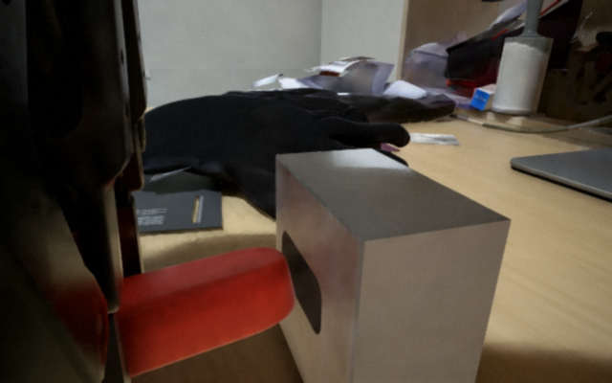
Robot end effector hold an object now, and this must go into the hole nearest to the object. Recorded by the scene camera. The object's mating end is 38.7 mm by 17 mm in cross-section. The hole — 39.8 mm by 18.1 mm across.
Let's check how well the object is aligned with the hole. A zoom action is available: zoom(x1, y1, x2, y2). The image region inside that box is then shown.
zoom(50, 43, 390, 383)
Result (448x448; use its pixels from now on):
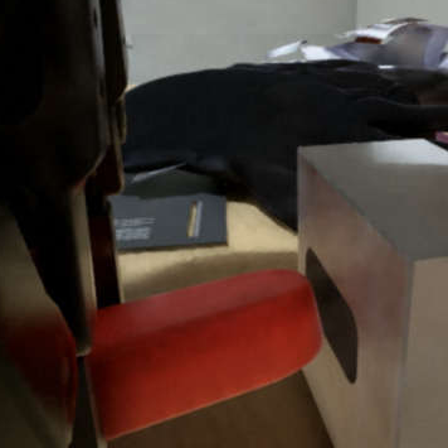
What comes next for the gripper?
Swing the object's back end 7° toward the top of the picture and 7° toward the viewer, pivoting on its leading end. Turn it 17° clockwise, as seen from its back end. Shift the object 1.1 mm toward the bottom of the picture and 3.8 mm away from the viewer. Then push it straight in.
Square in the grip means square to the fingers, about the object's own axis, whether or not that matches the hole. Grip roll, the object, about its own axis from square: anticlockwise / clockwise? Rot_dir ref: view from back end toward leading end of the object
anticlockwise
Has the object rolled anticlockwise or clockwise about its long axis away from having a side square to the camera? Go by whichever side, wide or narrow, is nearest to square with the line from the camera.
clockwise
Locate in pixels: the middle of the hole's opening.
(327, 307)
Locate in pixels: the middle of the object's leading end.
(314, 304)
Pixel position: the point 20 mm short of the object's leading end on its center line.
(227, 330)
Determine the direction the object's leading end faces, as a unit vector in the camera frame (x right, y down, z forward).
[0.95, -0.23, 0.22]
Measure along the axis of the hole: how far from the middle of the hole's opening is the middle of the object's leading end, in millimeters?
4.0 mm
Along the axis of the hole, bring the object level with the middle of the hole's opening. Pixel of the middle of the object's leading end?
(331, 302)
